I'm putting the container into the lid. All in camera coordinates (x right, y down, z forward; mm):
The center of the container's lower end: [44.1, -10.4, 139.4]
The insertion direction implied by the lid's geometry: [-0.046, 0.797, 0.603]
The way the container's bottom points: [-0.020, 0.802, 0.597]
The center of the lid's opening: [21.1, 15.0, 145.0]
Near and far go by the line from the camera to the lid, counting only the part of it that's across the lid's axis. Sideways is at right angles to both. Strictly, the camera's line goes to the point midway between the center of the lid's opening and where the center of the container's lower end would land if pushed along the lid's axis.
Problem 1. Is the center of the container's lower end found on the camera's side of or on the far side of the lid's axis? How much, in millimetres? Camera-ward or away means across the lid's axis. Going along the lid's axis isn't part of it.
17 mm to the far side

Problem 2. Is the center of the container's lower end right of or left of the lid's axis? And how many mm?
17 mm right

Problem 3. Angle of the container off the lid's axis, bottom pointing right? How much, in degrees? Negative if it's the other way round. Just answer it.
2
